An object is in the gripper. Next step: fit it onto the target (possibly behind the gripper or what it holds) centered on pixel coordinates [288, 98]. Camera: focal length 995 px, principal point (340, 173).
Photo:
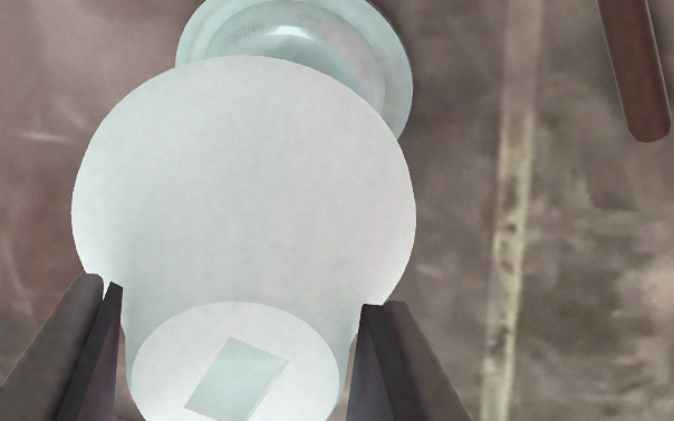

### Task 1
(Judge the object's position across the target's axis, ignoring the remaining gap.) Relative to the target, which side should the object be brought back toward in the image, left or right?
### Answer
Right
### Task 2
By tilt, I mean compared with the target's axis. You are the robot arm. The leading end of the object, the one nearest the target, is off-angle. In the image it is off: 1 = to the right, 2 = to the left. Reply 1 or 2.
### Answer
2
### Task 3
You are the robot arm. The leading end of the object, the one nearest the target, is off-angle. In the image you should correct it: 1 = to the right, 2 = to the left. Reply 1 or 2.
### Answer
1
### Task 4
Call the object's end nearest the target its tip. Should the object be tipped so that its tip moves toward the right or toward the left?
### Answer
Its tip should move toward the right.
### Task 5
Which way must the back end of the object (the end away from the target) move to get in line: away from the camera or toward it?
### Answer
Away from the camera
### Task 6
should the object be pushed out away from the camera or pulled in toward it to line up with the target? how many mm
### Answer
pulled in toward the camera, 0.9 mm
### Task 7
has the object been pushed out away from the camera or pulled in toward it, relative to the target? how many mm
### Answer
pushed out away from the camera, 0.9 mm
